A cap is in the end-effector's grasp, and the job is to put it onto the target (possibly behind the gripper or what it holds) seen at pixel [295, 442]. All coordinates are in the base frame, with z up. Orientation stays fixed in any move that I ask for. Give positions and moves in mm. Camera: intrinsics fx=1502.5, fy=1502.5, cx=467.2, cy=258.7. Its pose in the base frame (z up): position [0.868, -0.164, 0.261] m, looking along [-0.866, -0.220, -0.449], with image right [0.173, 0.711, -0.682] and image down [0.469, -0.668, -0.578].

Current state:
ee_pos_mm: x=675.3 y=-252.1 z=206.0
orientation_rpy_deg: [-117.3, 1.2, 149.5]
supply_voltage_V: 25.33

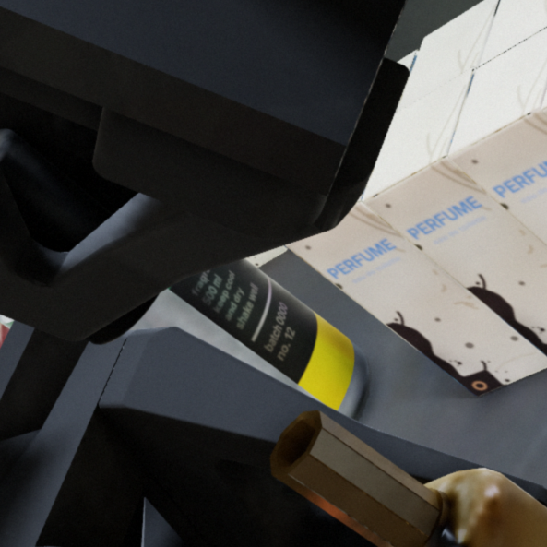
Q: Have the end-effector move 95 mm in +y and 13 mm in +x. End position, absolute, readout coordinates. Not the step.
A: x=688.3 y=-157.1 z=206.0

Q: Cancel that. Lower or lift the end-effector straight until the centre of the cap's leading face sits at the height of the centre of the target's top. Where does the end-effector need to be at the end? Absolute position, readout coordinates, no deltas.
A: x=675.3 y=-252.1 z=172.7
